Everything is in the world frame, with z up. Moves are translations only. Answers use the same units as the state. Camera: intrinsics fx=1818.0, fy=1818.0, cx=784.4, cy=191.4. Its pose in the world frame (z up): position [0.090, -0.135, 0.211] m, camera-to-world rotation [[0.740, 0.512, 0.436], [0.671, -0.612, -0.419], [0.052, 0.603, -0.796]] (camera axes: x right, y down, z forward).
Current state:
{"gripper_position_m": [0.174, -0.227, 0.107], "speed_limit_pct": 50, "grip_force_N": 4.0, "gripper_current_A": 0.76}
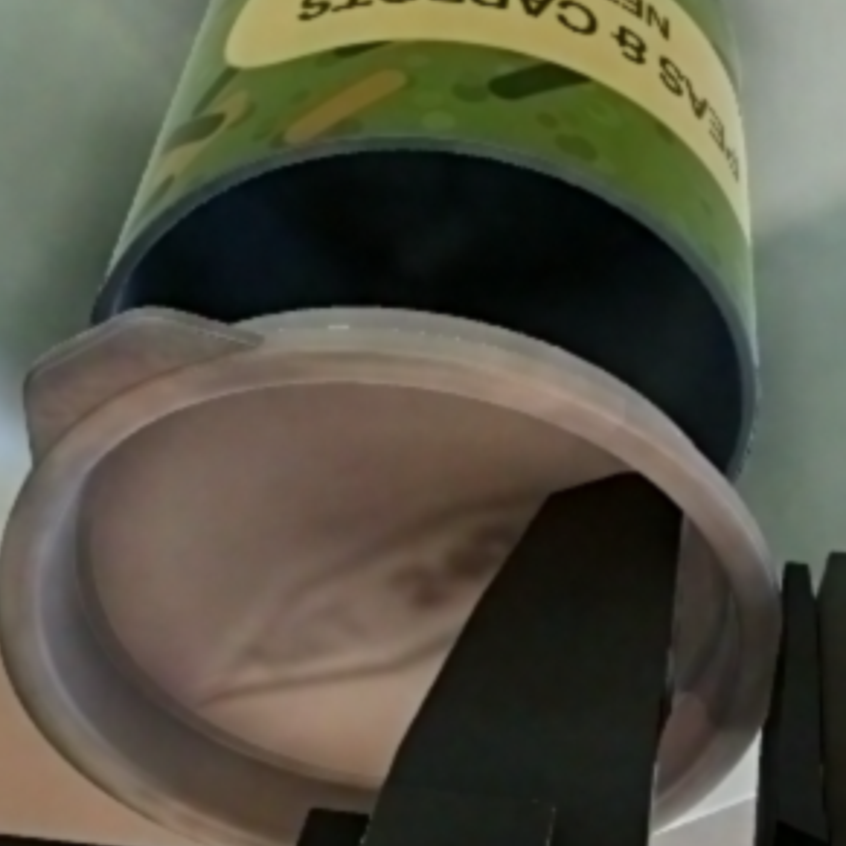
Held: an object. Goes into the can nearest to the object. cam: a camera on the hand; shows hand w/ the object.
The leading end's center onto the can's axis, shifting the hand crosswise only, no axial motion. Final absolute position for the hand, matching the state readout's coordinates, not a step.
[0.174, -0.227, 0.107]

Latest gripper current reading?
0.76 A

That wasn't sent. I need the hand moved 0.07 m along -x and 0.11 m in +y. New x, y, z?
[0.104, -0.117, 0.107]
